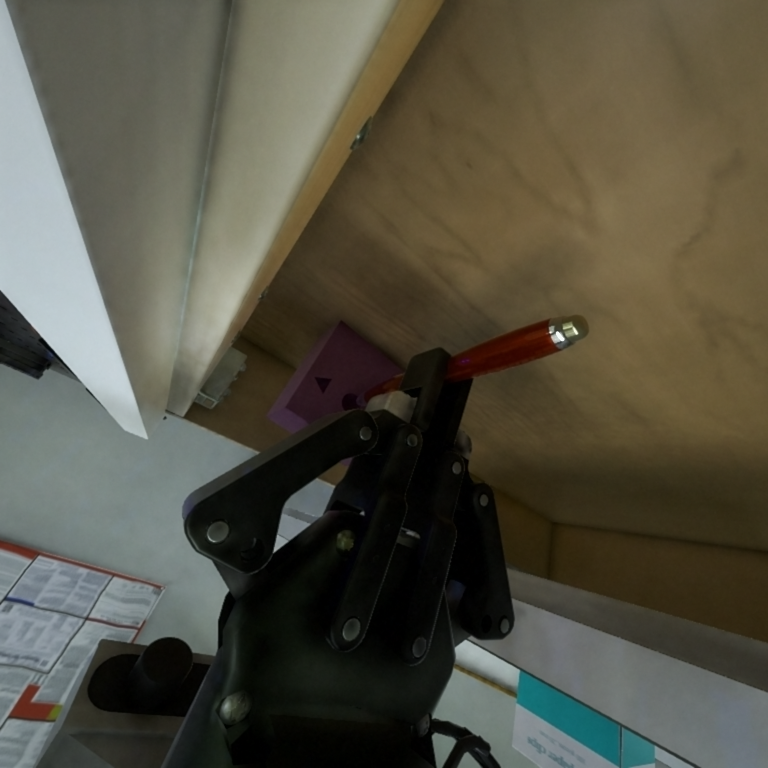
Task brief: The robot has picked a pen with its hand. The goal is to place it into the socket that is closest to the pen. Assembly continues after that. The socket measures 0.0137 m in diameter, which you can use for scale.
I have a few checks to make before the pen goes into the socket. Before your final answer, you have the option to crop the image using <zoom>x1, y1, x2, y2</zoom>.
<zoom>310, 350, 410, 450</zoom>
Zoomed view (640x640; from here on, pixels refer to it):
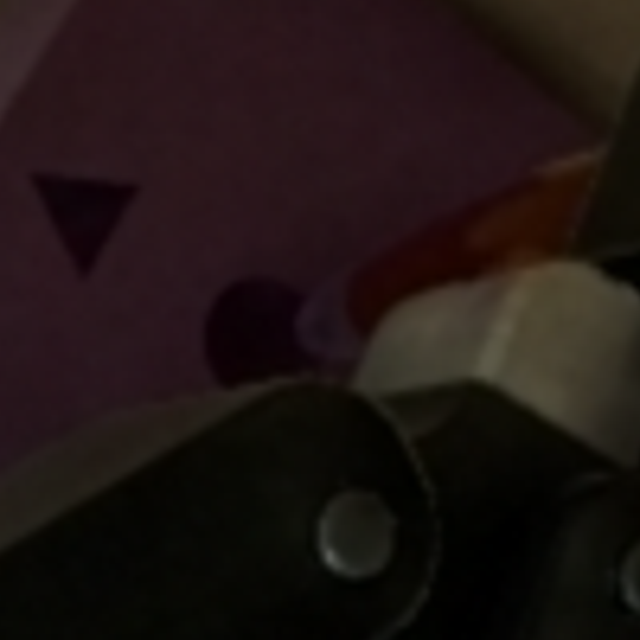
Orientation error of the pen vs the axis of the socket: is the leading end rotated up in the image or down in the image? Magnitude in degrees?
0 degrees
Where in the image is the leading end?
[309, 331]
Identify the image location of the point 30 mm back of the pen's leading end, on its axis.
[481, 273]
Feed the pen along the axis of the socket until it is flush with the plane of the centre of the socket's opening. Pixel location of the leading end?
[296, 335]
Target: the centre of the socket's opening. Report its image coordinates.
[265, 343]
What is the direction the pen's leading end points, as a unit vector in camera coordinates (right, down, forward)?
[-0.57, 0.21, 0.80]
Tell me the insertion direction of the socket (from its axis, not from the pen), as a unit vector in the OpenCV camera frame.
[-0.57, 0.21, 0.80]
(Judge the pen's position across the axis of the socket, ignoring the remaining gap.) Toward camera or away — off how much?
3.7 mm away from the camera.
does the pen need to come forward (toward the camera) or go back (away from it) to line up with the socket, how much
forward, 3.7 mm
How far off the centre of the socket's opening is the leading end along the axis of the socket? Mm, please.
2.6 mm
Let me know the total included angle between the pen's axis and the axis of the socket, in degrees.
0 degrees
